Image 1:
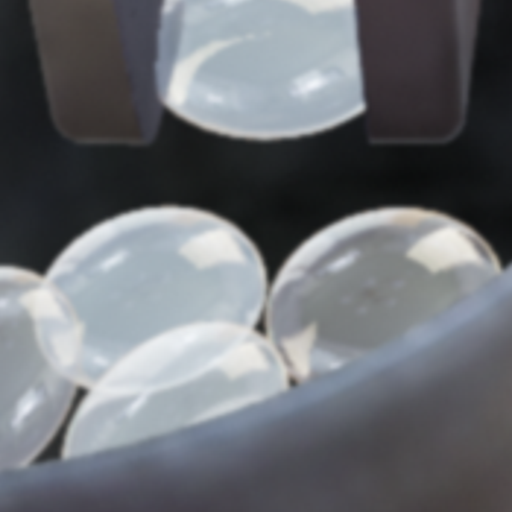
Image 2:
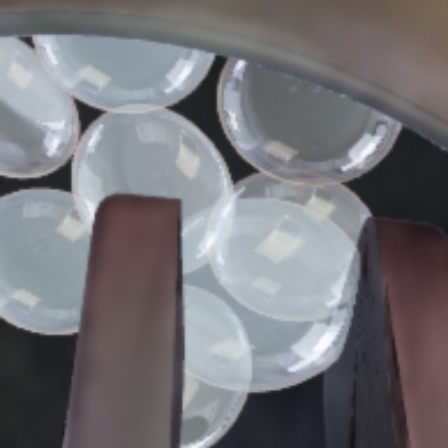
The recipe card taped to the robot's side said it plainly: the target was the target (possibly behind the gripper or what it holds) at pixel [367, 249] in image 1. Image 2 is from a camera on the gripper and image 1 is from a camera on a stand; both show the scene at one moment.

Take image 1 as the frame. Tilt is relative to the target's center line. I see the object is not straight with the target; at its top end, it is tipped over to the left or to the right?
It is tipped to the right.
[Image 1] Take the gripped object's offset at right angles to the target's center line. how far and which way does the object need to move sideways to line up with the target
2.6 mm right
